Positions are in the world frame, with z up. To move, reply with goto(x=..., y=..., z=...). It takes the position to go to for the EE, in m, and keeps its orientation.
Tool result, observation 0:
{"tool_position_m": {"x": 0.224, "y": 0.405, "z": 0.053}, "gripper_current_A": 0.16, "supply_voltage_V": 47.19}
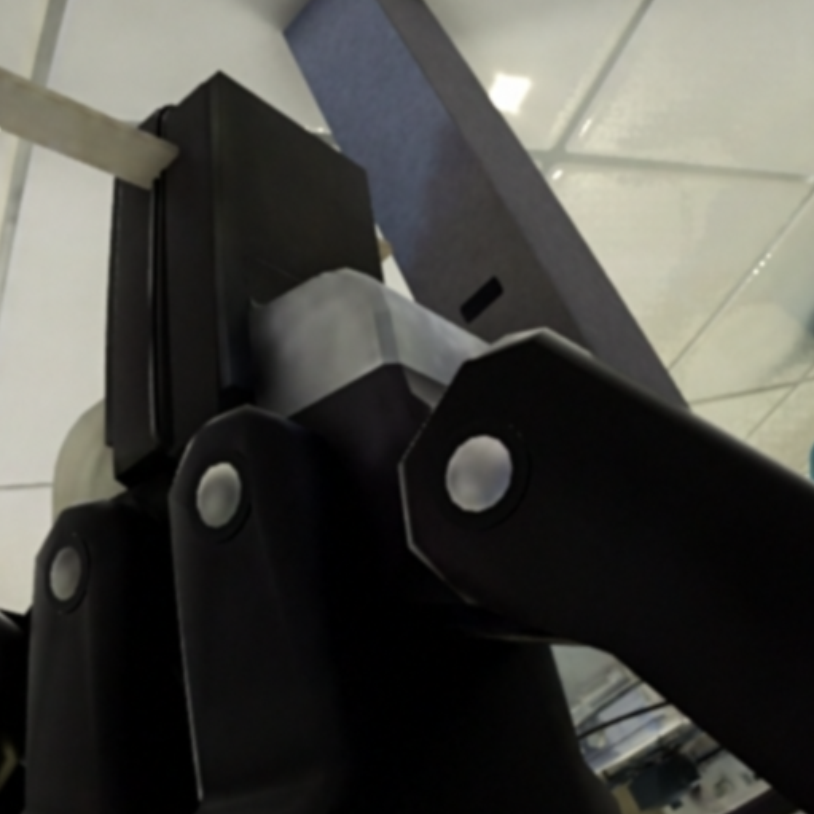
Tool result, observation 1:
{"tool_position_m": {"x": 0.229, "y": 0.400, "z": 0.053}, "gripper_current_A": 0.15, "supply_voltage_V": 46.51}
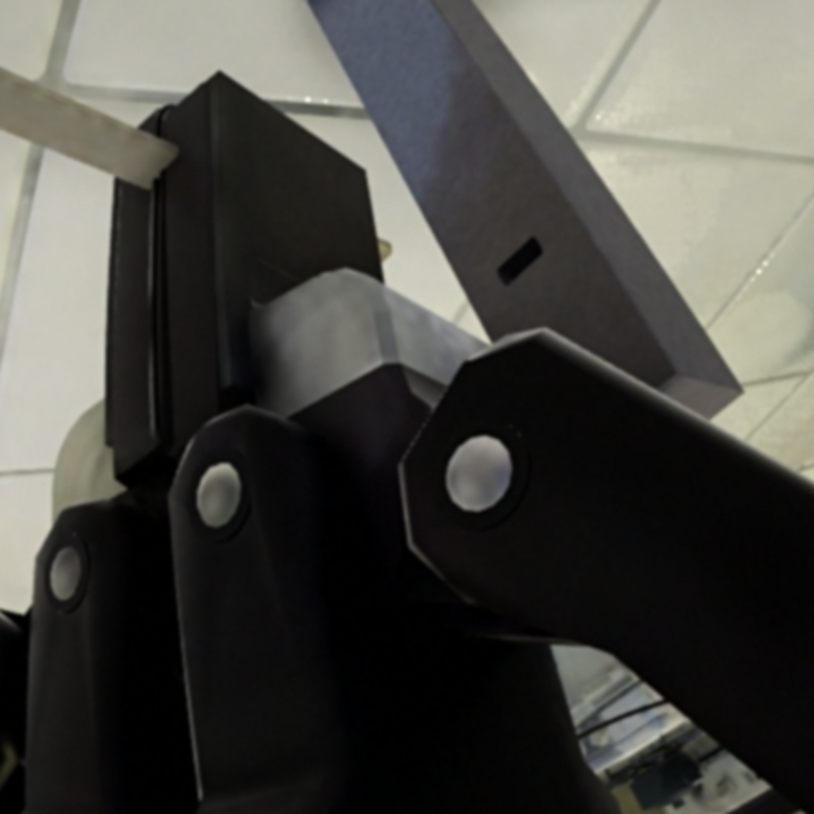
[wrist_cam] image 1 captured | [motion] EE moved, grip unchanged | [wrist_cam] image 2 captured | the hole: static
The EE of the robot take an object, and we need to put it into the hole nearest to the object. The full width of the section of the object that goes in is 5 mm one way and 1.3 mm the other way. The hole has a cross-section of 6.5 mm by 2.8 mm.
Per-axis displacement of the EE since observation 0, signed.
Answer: {"x": 0.005, "y": -0.005, "z": 0.000}
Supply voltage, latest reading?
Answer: 46.51 V
